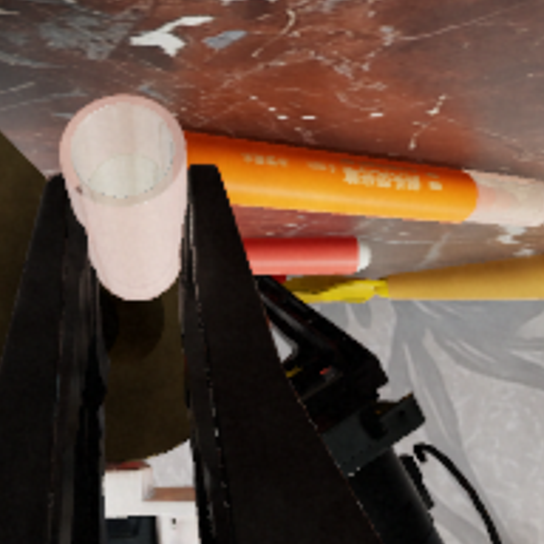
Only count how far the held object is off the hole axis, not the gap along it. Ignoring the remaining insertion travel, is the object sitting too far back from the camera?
Yes.

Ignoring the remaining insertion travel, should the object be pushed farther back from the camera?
No.

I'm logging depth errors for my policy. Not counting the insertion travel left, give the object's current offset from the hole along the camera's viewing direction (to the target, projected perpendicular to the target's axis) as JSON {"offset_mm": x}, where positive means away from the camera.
{"offset_mm": 2}

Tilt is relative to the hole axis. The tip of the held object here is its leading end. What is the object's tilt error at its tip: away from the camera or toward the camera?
The tip is off by 21° away from the camera.

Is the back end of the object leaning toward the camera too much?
Yes

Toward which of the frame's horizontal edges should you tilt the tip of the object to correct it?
Toward the top edge

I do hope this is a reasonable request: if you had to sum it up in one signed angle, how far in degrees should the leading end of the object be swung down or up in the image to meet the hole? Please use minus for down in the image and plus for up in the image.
+18°

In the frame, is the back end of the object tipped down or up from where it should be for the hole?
up

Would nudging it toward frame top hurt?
Yes

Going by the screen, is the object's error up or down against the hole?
The error is up on the screen.
